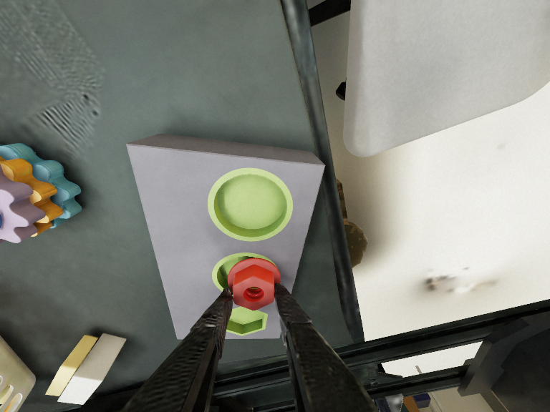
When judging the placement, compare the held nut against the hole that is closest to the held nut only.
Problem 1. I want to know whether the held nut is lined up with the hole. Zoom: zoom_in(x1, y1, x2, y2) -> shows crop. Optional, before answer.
zoom_in(230, 180, 380, 330)
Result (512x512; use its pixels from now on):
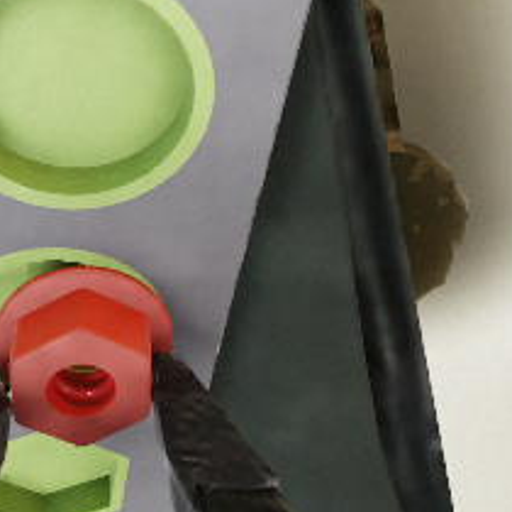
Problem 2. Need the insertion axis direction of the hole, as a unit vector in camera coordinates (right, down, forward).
[-0.06, -0.49, 0.87]
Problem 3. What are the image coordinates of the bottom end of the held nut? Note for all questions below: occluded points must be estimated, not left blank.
x=83, y=336
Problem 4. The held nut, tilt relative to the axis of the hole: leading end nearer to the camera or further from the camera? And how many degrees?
8° further
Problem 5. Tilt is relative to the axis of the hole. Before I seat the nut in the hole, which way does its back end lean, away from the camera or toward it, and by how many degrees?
Toward the camera, by 8 degrees.
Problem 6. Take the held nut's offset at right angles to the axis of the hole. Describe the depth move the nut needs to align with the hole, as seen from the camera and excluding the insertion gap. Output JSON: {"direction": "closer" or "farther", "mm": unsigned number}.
{"direction": "farther", "mm": 1.7}
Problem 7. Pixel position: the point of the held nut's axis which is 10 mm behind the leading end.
x=81, y=378
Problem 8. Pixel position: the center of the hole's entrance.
x=55, y=332
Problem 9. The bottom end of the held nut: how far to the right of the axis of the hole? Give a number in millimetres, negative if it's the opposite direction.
5.6
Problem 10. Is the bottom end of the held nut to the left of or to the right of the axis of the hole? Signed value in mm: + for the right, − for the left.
5.6
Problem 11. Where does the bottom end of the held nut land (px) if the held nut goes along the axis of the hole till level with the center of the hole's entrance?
x=84, y=327
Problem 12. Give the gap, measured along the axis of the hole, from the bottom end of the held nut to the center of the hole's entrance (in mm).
2.2
